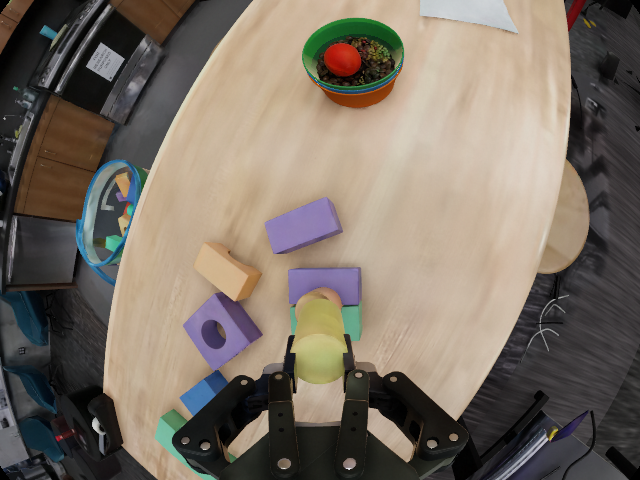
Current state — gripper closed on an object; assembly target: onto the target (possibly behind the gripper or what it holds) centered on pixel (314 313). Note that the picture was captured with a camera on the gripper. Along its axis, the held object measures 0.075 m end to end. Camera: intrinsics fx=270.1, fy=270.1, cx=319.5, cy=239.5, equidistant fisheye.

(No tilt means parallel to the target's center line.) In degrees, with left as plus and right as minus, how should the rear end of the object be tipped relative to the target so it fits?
+12.1°
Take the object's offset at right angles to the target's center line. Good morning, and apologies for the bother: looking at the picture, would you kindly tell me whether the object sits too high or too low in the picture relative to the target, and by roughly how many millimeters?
Too low, by 3.0 mm
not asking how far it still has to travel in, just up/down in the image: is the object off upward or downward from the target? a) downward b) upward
a
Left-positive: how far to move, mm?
7.3 mm
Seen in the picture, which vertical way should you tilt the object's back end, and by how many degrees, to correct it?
Up, 8.0°
